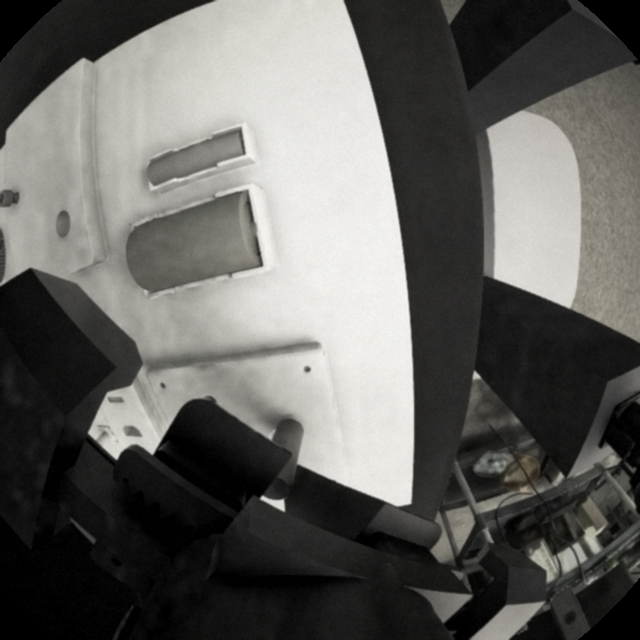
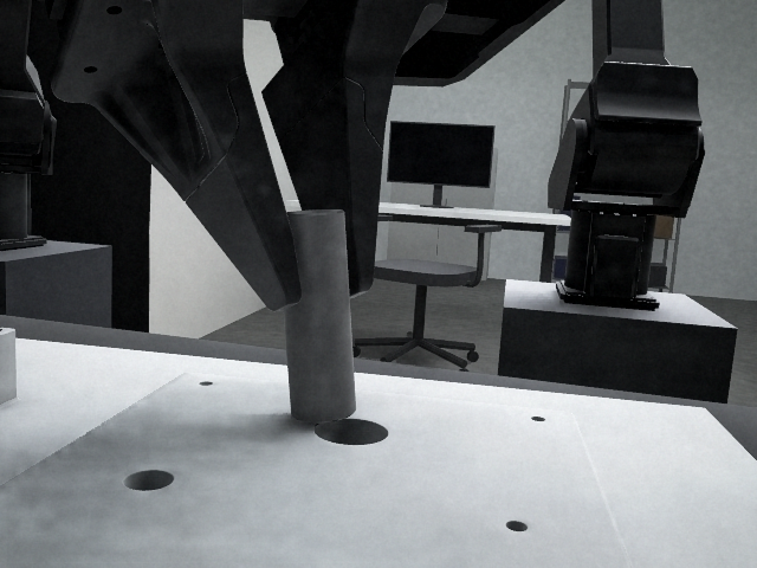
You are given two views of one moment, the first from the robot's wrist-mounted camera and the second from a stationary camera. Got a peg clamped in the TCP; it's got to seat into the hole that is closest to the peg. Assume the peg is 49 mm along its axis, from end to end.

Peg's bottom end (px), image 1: (290, 429)
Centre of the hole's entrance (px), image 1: (283, 439)
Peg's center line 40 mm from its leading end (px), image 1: (276, 475)
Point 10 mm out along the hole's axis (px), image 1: (281, 450)
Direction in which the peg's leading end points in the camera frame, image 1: [0.07, -0.21, 0.98]
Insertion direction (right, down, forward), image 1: [0.02, -0.31, 0.95]
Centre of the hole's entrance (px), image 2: (351, 430)
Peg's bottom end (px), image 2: (323, 412)
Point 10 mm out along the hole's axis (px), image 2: (353, 389)
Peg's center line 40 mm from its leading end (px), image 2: (312, 250)
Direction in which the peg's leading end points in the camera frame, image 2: [0.05, 0.99, 0.16]
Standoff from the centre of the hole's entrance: 1.4 mm
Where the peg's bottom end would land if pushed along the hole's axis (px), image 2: (323, 417)
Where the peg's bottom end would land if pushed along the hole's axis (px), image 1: (290, 428)
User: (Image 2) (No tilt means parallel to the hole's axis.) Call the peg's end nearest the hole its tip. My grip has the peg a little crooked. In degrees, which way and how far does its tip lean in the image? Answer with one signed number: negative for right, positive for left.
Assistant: -7°
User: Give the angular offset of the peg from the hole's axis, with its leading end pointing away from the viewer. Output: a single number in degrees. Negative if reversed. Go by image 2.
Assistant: 0
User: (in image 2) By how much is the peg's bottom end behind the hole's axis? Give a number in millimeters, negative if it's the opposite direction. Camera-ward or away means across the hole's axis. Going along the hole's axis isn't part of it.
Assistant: 8.0
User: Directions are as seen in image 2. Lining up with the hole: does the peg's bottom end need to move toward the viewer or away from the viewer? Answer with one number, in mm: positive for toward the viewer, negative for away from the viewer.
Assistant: 8.0
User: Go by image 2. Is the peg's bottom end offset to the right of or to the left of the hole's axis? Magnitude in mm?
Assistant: Left, 6.8 mm
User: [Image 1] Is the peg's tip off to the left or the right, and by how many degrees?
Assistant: The right, 4°
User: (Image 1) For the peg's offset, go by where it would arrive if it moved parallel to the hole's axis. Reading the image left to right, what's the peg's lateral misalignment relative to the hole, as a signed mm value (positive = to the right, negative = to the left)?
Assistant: +3.1 mm
